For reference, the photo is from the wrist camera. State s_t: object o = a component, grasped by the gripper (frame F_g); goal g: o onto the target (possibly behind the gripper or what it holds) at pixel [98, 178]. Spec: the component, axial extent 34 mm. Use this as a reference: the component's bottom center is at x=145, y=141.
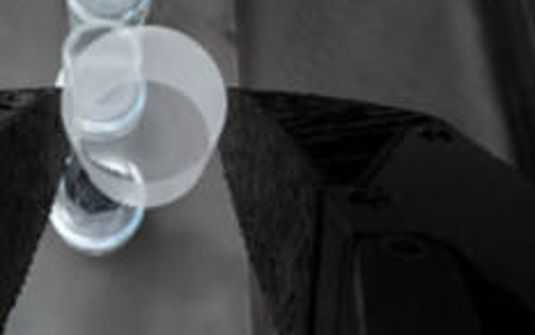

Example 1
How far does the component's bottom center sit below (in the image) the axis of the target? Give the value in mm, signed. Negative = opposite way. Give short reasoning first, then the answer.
Bottom at x=145, y=141, target at x=98, y=178
Gap along the axis ≈ 75.0 mm
Pushed straight on, it lands at x=128, y=197
Its miss has a component of 17.6 px down in the image
Scale that way ≈ 2.77 px/mm
Offset = 17.6 / 2.77 = 6.4 mm
Final answer: 6.4
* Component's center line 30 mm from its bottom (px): x=144, y=105
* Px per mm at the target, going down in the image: 2.8
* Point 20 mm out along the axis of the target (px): x=98, y=166
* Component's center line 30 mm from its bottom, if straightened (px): x=157, y=101
